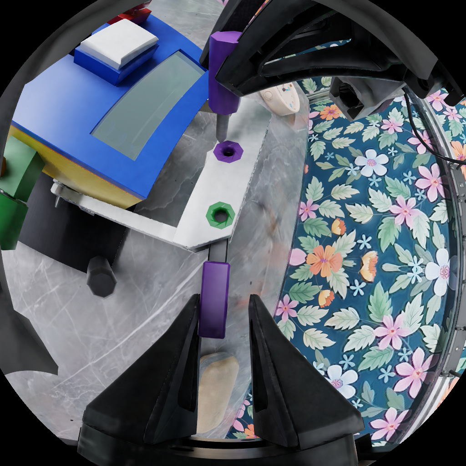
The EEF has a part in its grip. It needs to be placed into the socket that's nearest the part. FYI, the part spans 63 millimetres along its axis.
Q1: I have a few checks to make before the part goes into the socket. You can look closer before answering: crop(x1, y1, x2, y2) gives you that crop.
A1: crop(170, 100, 270, 200)
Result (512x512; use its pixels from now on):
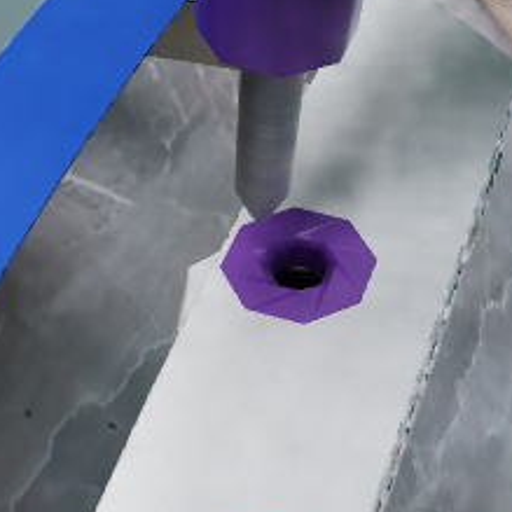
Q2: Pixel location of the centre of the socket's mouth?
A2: [298, 262]
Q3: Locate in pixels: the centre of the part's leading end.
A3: [260, 213]
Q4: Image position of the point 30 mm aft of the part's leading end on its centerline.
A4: [278, 13]
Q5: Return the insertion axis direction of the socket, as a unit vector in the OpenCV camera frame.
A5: [-0.02, 0.25, 0.97]
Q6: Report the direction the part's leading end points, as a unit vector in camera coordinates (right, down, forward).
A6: [-0.10, 0.16, 0.98]
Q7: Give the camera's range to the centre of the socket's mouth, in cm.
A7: 11.4 cm
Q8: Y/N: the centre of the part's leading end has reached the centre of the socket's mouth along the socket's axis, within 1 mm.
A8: no
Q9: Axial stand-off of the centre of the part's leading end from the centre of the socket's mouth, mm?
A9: 7.2 mm
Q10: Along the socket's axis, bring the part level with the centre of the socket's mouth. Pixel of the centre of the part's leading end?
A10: [262, 253]
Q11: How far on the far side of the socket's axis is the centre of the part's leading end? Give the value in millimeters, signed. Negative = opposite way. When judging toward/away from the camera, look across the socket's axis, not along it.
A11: 1.6
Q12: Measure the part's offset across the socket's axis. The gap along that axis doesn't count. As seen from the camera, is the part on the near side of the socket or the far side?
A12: far
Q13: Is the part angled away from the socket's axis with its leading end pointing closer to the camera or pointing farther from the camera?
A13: farther
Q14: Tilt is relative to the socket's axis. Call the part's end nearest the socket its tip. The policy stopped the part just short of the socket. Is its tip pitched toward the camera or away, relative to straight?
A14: Its tip is pitched away from the camera.
